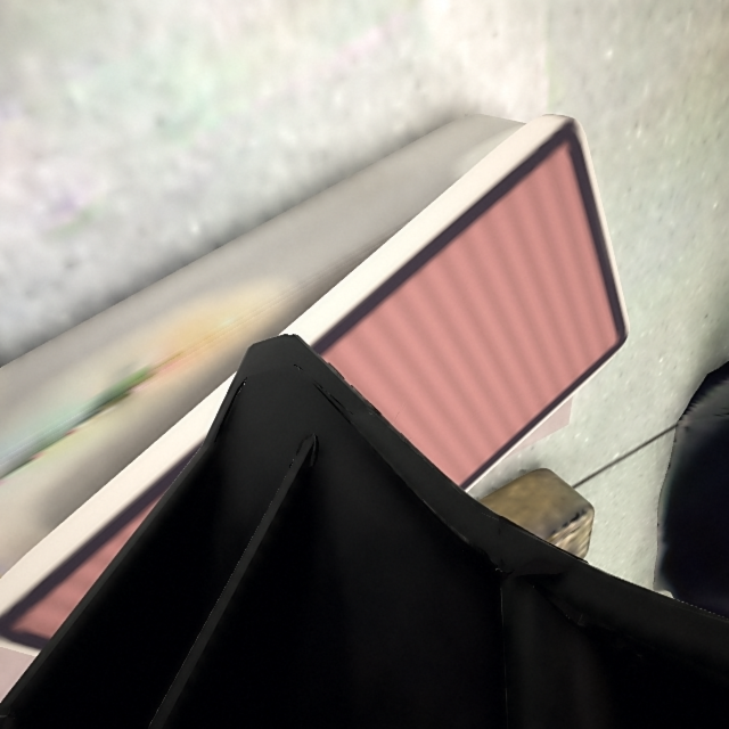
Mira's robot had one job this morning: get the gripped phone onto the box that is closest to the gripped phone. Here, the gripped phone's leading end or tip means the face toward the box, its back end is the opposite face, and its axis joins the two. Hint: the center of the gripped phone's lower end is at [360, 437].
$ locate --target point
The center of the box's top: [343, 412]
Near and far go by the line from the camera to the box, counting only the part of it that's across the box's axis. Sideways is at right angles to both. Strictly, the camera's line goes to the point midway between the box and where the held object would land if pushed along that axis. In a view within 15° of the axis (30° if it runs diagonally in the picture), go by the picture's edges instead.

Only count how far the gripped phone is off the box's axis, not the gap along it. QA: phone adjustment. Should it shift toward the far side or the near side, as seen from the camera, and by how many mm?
Far side, 3.5 mm

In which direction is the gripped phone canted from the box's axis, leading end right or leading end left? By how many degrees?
0°

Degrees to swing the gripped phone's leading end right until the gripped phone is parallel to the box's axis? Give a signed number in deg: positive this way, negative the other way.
0

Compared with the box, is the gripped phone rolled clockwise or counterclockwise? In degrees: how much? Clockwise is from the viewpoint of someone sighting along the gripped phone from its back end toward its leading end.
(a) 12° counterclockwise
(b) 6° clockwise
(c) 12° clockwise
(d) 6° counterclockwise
a

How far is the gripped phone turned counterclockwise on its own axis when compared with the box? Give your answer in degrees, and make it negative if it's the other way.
+12

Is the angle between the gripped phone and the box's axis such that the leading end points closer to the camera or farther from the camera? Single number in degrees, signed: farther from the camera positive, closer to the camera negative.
+1

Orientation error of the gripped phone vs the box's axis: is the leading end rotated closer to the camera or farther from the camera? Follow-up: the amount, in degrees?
Farther, 1°

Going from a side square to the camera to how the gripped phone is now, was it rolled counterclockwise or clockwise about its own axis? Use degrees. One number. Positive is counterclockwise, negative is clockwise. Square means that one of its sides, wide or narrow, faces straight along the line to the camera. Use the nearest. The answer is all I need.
+3

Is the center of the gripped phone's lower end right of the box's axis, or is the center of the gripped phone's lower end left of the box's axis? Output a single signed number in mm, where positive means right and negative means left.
-0.8
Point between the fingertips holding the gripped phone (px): [397, 434]
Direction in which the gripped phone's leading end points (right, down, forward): [-0.47, -0.47, 0.75]
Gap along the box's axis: 15.1 mm
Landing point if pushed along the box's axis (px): [335, 407]
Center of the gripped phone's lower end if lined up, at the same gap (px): [368, 442]
